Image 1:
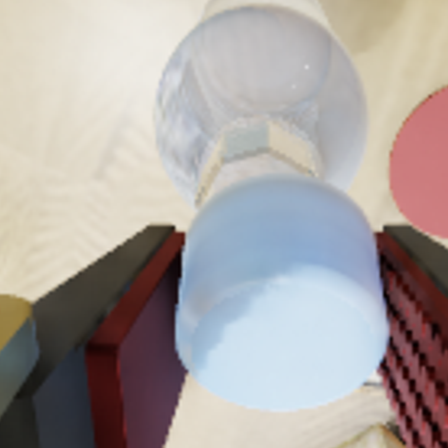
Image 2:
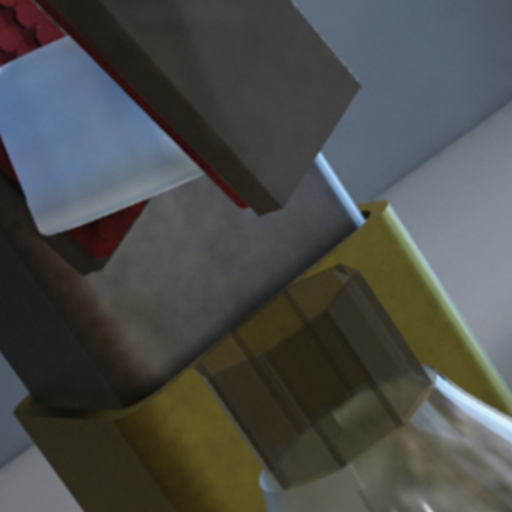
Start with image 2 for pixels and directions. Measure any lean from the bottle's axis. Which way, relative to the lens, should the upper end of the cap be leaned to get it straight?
Toward the lens
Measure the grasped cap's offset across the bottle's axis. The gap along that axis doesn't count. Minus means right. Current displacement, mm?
3.9 mm
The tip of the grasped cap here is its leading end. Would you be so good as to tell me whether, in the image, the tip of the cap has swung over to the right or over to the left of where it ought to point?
It has swung 11° over to the left.
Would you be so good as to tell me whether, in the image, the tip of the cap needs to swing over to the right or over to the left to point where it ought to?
It needs to swing 11° over to the right.
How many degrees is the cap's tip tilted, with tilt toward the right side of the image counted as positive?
-11°
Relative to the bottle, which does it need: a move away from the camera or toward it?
toward
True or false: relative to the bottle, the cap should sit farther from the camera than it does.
False
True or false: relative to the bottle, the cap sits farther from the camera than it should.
True
